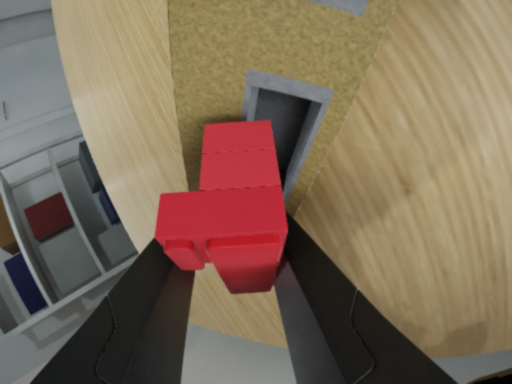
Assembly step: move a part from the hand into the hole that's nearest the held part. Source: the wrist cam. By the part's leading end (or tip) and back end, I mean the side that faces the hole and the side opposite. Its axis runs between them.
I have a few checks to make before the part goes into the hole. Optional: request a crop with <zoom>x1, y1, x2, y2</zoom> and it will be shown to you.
<zoom>140, 0, 440, 300</zoom>
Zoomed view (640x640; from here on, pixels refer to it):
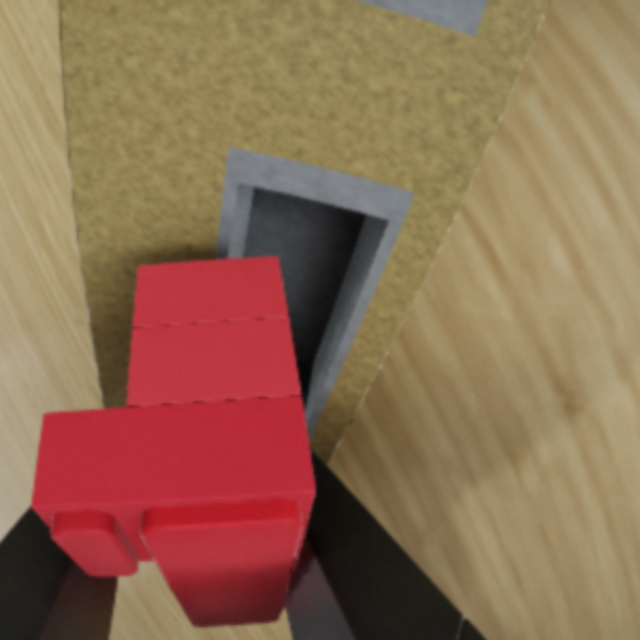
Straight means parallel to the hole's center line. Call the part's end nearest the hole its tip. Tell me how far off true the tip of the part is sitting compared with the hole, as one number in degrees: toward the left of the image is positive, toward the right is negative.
16°
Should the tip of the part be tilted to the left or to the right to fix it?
The tip should be tilted to the right.
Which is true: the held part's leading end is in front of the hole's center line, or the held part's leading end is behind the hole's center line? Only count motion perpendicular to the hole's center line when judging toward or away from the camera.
behind
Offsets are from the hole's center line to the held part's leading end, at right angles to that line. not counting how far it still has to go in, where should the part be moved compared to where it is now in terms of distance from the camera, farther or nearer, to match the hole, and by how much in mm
nearer, 5 mm
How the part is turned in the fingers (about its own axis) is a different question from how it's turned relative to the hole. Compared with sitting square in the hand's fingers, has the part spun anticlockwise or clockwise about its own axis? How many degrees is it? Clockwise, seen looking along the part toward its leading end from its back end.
4° anticlockwise
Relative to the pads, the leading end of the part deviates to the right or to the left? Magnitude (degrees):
1° left
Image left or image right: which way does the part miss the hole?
Image left
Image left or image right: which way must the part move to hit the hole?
Image right
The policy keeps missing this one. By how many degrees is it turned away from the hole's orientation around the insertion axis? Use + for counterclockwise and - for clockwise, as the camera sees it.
8°
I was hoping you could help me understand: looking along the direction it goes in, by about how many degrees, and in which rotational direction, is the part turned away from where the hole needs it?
8° counterclockwise
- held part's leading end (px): x=218, y=384
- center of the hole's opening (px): x=277, y=339
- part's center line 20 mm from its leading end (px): x=225, y=511
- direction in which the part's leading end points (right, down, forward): [-0.07, -0.83, 0.55]
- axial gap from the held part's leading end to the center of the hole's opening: 7 mm
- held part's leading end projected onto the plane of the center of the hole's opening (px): x=229, y=347
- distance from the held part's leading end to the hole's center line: 8 mm
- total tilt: 16°
